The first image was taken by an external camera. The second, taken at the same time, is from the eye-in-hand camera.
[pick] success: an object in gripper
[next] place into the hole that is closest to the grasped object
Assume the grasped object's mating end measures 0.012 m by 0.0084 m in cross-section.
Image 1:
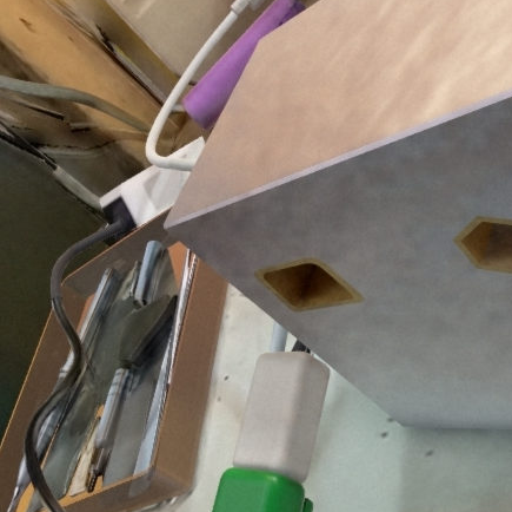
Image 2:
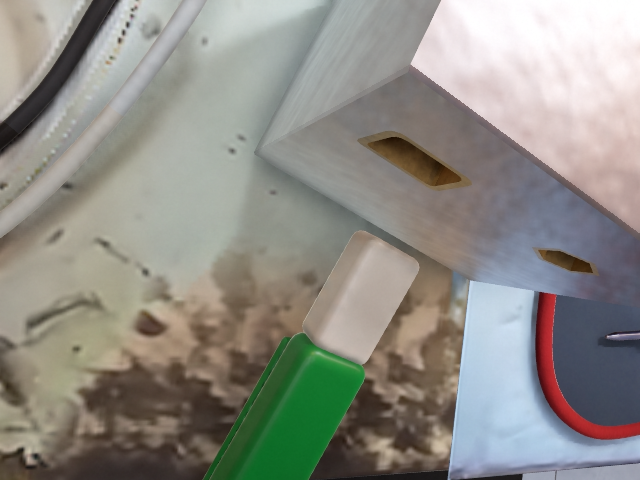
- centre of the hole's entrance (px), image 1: (305, 286)
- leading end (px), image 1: (295, 357)
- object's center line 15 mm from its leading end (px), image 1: (271, 460)
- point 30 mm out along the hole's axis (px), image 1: (230, 467)
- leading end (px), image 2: (390, 244)
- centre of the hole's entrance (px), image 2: (415, 162)
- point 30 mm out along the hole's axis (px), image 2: (324, 355)
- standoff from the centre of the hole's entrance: 12.0 mm
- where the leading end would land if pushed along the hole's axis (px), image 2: (423, 172)
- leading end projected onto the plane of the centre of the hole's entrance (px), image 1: (323, 288)

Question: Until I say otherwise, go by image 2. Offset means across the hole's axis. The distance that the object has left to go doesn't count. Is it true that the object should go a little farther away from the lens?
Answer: No

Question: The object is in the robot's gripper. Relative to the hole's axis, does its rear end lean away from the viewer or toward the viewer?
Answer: away

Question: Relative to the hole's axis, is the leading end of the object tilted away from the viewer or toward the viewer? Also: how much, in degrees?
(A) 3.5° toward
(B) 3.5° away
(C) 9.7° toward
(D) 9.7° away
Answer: C

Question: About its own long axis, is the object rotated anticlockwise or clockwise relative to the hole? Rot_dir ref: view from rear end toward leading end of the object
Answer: clockwise

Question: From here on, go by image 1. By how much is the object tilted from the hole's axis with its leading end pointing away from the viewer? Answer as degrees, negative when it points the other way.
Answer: -6.4

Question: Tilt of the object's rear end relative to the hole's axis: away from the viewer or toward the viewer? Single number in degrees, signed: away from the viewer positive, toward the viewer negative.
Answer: 6.4
